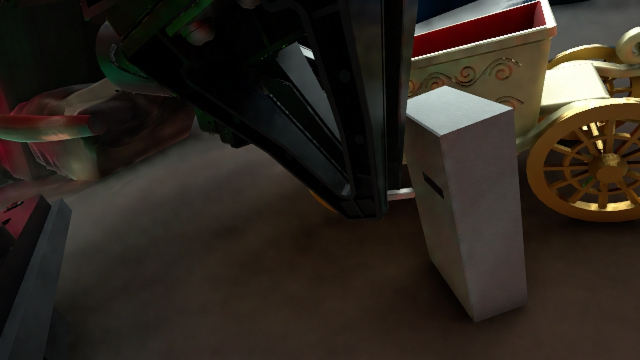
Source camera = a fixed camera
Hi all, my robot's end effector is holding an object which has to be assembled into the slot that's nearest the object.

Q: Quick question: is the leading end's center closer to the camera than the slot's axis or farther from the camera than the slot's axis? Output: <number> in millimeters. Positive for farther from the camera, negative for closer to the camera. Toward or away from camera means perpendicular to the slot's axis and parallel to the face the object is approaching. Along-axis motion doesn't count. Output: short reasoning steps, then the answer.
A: Leading end at (414, 192), slot at (432, 184)
Gap along the axis ≈ 6.8 mm
Pushed straight in, it lands at (433, 185)
Its miss has a component of 0.0 px closer to the camera
Scale that way ≈ 0.86 px/mm
Offset = 0.0 / 0.86 = 0.0 mm
Final answer: 0.0
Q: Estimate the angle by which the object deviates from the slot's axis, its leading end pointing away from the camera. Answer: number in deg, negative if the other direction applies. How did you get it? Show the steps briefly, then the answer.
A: If it were straight, the object would be seen about 77° from end-on
It's seen about 72° from end-on
Its back end leans 77 - 72 = 5° closer to the camera, so its leading end points farther from the camera
Final answer: 5
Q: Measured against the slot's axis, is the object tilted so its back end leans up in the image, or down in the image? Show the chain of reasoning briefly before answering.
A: Leading end at (414, 192)
10 mm back along its center line: (384, 195)
If it were straight, that would be at (385, 202)
The difference has a component of 6.9 px up in the image
At about 3.0 px/mm, that's 6.9 / 3.0 = 2.3 mm
Its back end leans asin(2.3 / 10) = 13° that way, so its leading end points down in the image
Final answer: up
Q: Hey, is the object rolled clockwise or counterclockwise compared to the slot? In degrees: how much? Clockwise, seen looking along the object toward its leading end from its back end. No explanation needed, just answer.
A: clockwise, 11°
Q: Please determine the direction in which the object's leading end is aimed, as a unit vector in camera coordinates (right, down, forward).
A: [0.99, -0.11, 0.03]
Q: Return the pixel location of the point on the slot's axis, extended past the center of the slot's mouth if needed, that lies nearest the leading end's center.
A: (413, 191)
